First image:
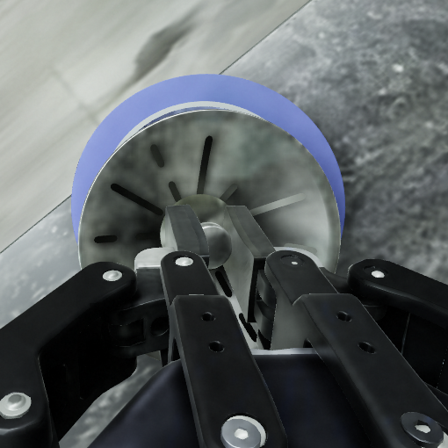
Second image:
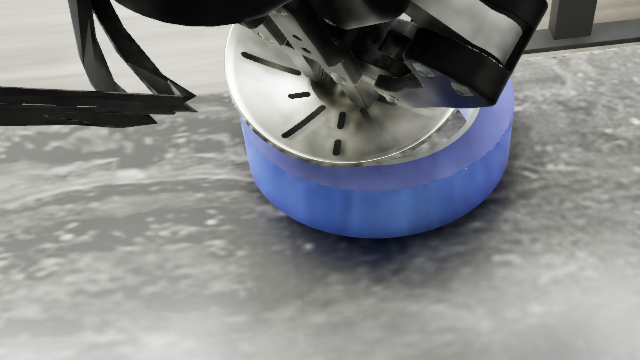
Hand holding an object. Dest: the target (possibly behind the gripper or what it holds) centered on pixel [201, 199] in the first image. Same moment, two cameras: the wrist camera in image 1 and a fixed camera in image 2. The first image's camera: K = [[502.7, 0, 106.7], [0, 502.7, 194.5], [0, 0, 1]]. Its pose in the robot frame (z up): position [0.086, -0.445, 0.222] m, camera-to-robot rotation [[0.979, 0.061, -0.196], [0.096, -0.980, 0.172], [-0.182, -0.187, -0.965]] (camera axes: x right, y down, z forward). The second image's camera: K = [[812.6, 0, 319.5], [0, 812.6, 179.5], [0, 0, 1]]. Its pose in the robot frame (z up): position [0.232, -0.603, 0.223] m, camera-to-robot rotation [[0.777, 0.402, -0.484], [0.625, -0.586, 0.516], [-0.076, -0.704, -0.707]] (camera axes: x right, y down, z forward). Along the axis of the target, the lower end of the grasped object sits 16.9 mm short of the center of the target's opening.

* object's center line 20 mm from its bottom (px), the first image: [212, 244]
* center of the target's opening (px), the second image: [374, 92]
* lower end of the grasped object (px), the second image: [349, 78]

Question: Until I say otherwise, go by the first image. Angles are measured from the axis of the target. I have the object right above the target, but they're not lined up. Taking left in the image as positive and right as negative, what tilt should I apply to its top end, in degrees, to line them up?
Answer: 12°

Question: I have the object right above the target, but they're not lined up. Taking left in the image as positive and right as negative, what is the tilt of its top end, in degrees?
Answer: -12°
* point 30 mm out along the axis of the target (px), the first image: [201, 183]

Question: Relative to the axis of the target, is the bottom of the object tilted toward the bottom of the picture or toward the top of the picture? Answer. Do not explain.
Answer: up

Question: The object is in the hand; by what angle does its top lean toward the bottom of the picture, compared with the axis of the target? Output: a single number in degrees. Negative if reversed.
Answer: 18
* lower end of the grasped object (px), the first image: [199, 232]
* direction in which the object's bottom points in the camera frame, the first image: [-0.03, -0.12, 0.99]

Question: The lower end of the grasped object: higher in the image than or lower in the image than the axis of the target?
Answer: lower

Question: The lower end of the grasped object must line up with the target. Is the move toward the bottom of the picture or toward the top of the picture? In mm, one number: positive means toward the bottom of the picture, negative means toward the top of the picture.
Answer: -14.9
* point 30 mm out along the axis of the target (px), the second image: [372, 26]
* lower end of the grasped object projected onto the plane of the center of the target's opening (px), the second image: [351, 113]
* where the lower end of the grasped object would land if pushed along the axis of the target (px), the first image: [199, 237]
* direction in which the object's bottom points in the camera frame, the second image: [0.07, 0.40, 0.92]

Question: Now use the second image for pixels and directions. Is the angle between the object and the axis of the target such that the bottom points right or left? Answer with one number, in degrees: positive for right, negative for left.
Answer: 0
